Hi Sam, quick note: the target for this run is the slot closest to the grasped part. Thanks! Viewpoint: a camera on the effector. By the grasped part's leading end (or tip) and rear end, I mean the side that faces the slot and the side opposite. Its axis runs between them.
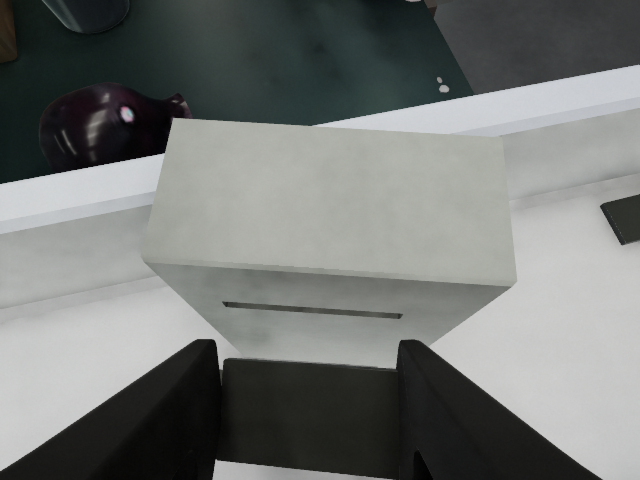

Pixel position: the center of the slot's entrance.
(312, 310)
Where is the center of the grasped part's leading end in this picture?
(311, 363)
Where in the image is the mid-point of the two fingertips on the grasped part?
(307, 371)
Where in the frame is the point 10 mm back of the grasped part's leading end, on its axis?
(307, 431)
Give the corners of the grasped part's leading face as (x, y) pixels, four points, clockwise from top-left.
(223, 358), (228, 357), (402, 368), (402, 371)
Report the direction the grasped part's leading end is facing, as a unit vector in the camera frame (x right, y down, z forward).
[0.05, -0.99, 0.16]
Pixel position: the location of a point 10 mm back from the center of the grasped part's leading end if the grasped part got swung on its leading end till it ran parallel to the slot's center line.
(306, 433)
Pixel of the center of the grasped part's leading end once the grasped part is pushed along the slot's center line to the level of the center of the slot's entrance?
(315, 310)
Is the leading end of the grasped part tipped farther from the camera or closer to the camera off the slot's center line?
closer
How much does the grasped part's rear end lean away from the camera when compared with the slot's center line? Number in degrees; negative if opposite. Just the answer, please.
13
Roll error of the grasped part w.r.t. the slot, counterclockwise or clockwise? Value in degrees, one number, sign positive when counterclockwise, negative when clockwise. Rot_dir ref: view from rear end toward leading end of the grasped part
9
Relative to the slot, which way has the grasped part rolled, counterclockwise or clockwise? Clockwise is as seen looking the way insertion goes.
counterclockwise
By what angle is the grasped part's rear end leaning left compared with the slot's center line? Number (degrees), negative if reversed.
-2
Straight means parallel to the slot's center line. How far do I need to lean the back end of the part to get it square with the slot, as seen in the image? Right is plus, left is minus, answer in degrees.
-2°
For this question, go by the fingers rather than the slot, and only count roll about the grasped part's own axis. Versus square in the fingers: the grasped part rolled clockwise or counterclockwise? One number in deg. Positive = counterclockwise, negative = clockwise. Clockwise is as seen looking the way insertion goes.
10
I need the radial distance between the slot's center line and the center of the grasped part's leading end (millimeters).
0.5
